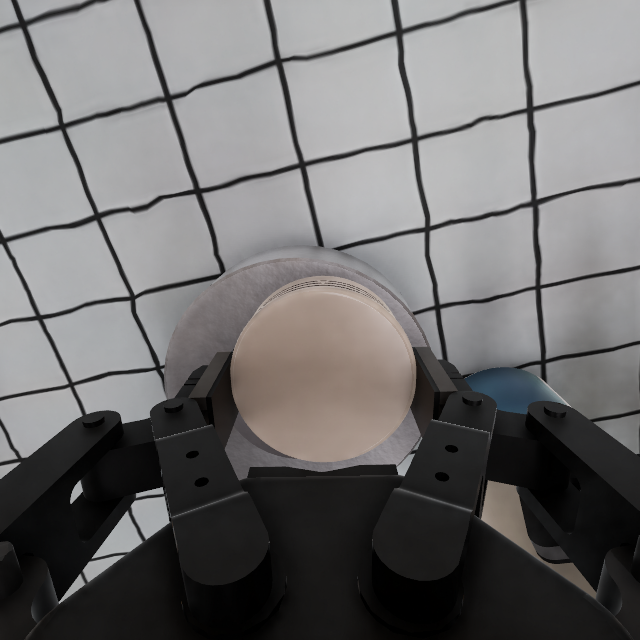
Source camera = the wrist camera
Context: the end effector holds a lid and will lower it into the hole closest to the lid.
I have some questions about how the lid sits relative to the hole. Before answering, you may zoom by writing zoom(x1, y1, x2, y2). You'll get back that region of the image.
zoom(120, 130, 500, 510)
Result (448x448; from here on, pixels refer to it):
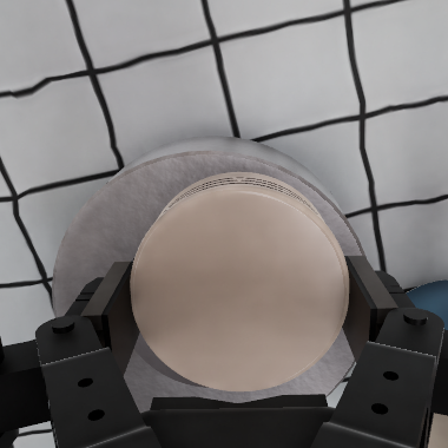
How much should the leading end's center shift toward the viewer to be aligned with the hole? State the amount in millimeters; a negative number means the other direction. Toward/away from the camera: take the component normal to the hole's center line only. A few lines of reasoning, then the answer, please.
Leading end at [239, 264], hole at [211, 310]
Gap along the axis ≈ 5.4 mm
Pushed straight in, it lands at [240, 258]
Its miss has a component of 53.9 px toward the viewer
Scale that way ≈ 2.55 px/mm
Offset = 53.9 / 2.55 = 21.1 mm
So: -21.1
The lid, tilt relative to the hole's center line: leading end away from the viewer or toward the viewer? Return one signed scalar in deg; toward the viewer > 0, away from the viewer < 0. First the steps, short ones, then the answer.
If it were straight, the lid would be seen about 24° from end-on
It's seen about 19° from end-on
Its tail end leans 24 - 19 = 5° toward the viewer, so its leading end points away from the viewer
So: -5
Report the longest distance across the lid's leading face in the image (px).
187 px
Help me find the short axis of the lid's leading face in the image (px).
177 px
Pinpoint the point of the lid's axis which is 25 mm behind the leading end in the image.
[239, 293]
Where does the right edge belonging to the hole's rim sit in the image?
[303, 318]
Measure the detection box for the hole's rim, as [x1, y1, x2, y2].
[118, 222, 304, 387]
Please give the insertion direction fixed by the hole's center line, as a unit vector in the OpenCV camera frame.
[0.02, -0.33, 0.94]
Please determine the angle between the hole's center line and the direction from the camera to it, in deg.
29°
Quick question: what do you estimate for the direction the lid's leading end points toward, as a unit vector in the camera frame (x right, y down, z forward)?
[0.01, -0.25, 0.97]
